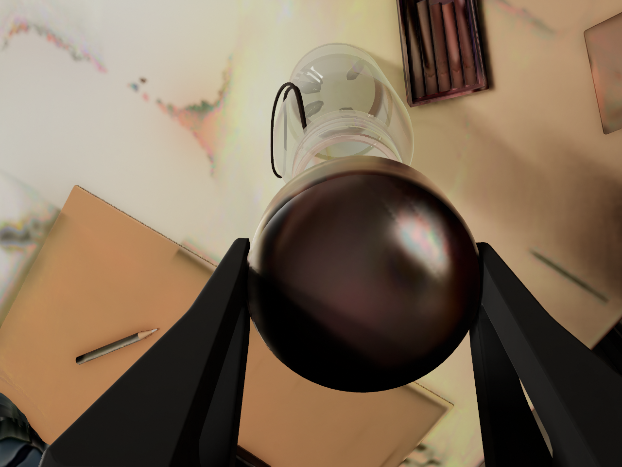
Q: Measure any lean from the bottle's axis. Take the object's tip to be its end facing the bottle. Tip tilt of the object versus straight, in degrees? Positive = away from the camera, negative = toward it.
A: +4°

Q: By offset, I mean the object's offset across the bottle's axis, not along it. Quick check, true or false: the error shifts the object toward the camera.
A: True
